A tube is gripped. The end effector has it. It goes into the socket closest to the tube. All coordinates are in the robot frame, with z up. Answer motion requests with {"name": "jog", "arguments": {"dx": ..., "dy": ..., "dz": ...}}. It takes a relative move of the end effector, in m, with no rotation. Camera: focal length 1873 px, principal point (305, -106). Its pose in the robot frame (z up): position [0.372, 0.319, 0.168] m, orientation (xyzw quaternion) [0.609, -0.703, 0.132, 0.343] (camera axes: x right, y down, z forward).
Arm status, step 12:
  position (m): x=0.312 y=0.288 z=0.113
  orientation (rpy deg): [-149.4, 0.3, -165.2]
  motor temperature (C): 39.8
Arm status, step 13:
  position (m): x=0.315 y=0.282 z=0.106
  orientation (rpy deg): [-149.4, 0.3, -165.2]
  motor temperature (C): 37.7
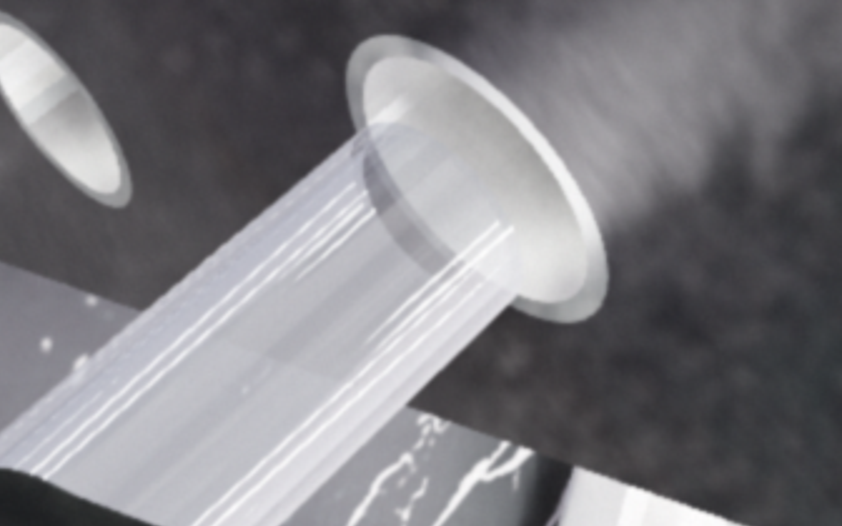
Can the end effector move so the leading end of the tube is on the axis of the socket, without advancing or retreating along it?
{"name": "jog", "arguments": {"dx": 0.002, "dy": 0.001, "dz": 0.001}}
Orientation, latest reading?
[-149.4, 0.3, -165.2]
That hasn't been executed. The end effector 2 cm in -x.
{"name": "jog", "arguments": {"dx": -0.020, "dy": 0.000, "dz": 0.000}}
